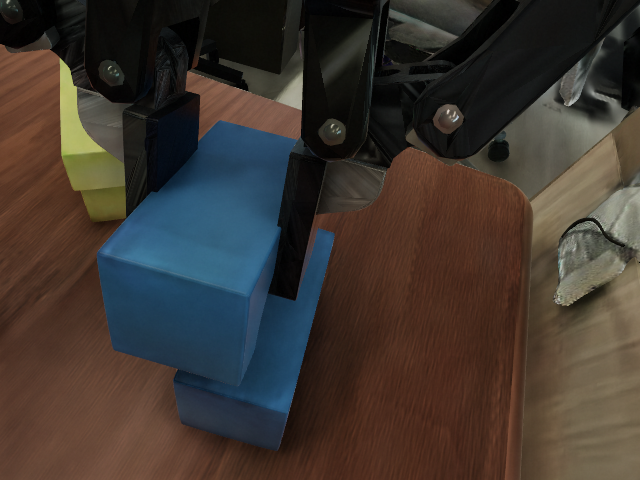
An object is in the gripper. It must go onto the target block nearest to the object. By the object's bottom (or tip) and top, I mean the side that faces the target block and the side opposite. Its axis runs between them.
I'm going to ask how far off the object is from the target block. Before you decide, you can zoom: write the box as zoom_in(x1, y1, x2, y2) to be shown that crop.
zoom_in(0, 90, 390, 480)
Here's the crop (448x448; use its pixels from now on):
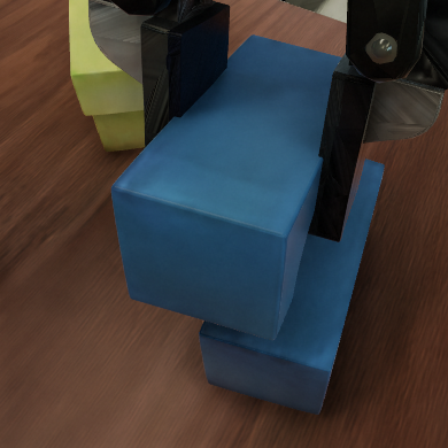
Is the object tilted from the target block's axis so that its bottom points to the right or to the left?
left
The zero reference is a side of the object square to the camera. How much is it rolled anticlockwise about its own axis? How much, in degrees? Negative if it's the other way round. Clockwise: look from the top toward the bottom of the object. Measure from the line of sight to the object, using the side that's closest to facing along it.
-18
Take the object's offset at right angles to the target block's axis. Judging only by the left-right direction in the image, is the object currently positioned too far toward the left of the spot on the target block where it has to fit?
Yes
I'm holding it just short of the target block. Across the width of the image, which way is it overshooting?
To the left.
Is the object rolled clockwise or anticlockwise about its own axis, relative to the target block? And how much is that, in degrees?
1° clockwise
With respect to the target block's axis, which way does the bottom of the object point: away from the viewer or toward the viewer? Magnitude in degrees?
9° toward
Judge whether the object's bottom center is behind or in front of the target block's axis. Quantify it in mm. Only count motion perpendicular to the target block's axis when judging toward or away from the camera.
1.6 mm behind
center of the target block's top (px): (305, 235)
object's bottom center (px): (258, 215)
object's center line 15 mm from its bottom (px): (261, 165)
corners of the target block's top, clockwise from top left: (286, 136), (387, 162), (332, 373), (194, 335)
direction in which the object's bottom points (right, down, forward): [-0.17, 0.76, 0.63]
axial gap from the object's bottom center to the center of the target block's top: 5.1 mm
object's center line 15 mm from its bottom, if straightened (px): (258, 173)
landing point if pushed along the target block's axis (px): (258, 228)
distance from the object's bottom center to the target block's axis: 11.3 mm
